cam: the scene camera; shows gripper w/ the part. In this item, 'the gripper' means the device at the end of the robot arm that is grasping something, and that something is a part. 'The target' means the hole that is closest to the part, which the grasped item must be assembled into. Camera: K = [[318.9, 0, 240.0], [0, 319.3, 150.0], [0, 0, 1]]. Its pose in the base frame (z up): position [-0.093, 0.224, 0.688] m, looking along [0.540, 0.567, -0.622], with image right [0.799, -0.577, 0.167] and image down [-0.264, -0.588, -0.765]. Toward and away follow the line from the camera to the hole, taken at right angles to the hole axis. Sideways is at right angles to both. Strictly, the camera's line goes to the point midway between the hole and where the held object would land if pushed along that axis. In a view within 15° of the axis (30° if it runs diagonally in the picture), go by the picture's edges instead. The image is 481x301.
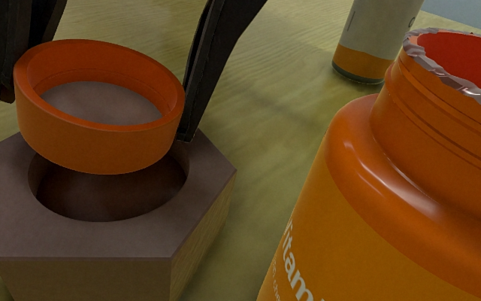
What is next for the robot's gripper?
Tilt the part's rear end 11° to the left and 5° further from the camera, pivoting on its leading end. Shift the part 2.3 mm to the right and 13.2 mm nearer to the camera. Then slide it straight in.

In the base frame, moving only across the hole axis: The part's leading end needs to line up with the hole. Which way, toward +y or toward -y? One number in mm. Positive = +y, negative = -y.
-13.3

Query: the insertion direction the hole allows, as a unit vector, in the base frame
[0.00, 0.00, -1.00]

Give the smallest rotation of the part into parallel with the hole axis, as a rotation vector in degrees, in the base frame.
[-8, -9, 0]

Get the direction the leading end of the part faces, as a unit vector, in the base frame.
[-0.15, 0.14, -0.98]
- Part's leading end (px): [103, 123]
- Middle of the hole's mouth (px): [114, 161]
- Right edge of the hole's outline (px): [187, 153]
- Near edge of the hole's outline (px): [122, 220]
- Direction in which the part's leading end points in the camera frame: [-0.37, 0.71, 0.60]
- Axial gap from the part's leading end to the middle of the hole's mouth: 6.8 mm
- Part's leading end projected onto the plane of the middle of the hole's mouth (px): [105, 138]
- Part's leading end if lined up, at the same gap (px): [113, 146]
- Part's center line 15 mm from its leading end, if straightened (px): [98, 86]
